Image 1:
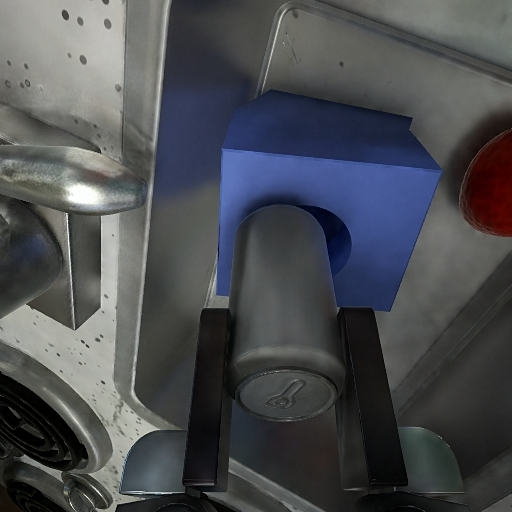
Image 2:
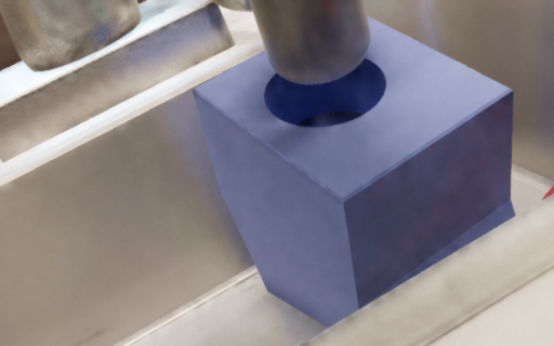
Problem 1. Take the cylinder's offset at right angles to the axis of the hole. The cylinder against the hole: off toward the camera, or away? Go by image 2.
away
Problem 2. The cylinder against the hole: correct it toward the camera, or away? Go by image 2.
toward the camera
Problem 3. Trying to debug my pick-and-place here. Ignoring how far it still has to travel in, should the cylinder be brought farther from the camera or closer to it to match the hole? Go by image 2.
Closer
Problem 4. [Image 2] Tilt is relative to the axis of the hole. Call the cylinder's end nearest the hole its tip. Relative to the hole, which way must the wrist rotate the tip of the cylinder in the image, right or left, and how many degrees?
Left, 5 degrees
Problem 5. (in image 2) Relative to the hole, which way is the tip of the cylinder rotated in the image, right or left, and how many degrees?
Right, 5 degrees
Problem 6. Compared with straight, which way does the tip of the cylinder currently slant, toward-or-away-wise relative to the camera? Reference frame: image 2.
Away from the camera
